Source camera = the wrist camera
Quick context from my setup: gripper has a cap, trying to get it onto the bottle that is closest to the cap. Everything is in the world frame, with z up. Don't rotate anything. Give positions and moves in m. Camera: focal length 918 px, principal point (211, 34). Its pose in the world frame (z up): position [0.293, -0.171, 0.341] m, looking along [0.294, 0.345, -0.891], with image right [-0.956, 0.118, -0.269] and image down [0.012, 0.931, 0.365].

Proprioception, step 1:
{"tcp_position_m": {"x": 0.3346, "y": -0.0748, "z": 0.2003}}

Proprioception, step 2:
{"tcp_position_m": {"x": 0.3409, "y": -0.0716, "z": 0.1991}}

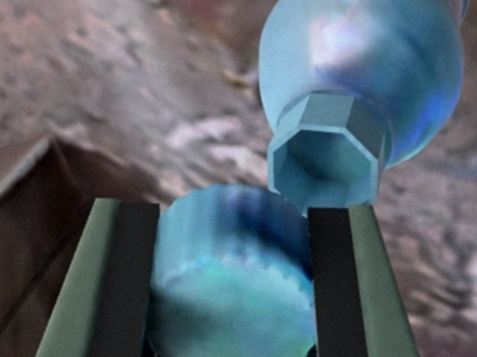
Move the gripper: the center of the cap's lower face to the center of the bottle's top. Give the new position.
{"x": 0.3306, "y": -0.0665, "z": 0.1617}

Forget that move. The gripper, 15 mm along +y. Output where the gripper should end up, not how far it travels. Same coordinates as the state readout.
{"x": 0.3409, "y": -0.0566, "z": 0.1991}

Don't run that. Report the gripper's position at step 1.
{"x": 0.3346, "y": -0.0748, "z": 0.2003}
